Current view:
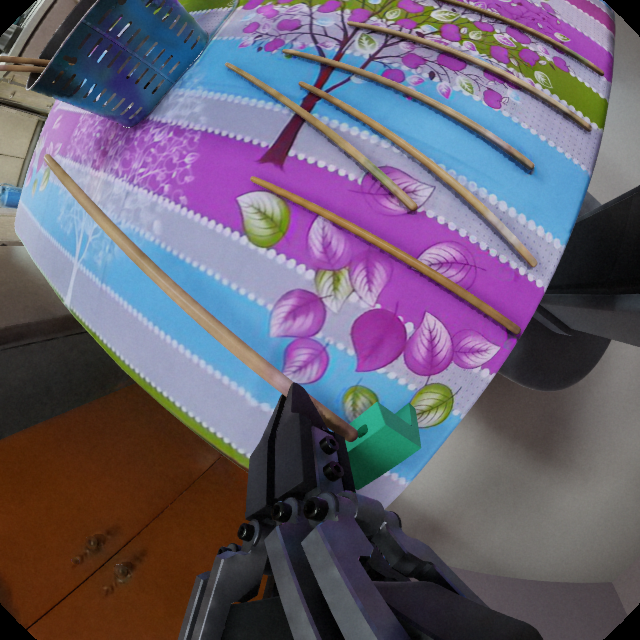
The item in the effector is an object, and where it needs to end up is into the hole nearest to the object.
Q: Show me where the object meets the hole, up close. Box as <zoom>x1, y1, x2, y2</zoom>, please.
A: <zoom>300, 390, 410, 500</zoom>
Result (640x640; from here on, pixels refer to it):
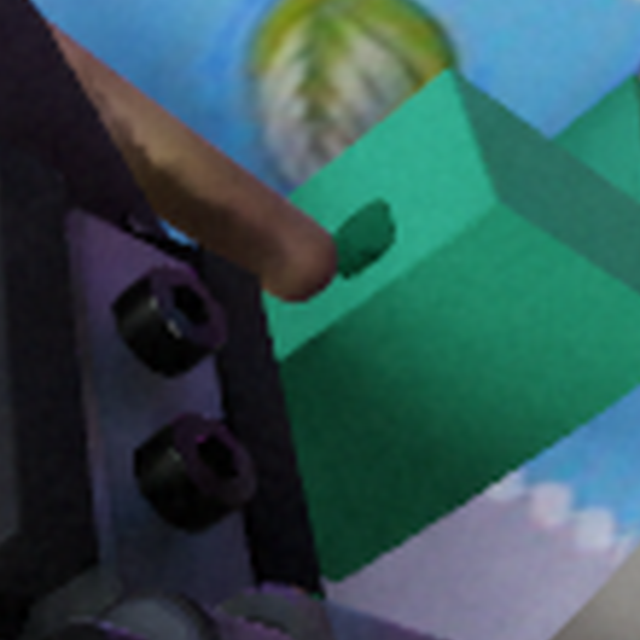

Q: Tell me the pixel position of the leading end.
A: (323, 279)

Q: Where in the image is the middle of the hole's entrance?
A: (363, 238)

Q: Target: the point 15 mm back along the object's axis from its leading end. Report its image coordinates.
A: (186, 180)

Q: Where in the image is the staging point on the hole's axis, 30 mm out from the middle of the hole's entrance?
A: (136, 94)

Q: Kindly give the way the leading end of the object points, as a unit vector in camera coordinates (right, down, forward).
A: [0.75, 0.64, 0.13]

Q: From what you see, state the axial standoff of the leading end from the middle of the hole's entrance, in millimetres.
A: 17 mm

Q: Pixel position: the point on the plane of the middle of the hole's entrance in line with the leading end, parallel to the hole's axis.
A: (450, 352)

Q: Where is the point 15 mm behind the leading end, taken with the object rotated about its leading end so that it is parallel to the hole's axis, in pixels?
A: (192, 201)

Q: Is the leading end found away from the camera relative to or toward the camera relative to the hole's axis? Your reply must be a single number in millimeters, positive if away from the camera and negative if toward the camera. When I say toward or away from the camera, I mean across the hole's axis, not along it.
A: -19

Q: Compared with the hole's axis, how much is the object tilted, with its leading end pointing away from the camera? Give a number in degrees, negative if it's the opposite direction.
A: -11.1
